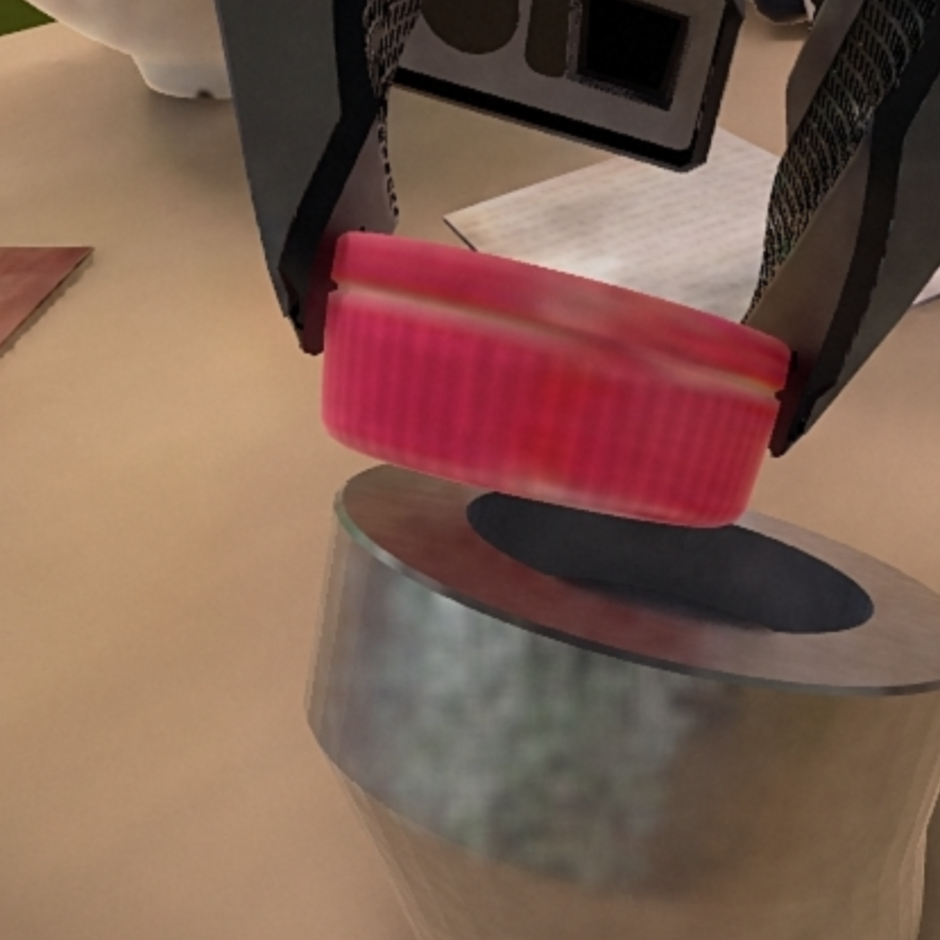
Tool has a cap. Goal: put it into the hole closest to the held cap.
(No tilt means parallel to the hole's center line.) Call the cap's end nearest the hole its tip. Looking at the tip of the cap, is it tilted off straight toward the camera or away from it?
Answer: Toward

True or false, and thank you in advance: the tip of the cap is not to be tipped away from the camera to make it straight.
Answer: False

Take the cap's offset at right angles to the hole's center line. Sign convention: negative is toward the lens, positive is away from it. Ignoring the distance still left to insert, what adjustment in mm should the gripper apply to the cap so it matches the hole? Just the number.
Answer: 4.6

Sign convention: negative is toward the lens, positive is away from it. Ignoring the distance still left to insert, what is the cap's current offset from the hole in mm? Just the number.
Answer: -4.6

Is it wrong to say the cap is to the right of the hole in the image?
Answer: Yes

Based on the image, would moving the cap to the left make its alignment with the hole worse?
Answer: Yes

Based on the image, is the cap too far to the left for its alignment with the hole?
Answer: Yes
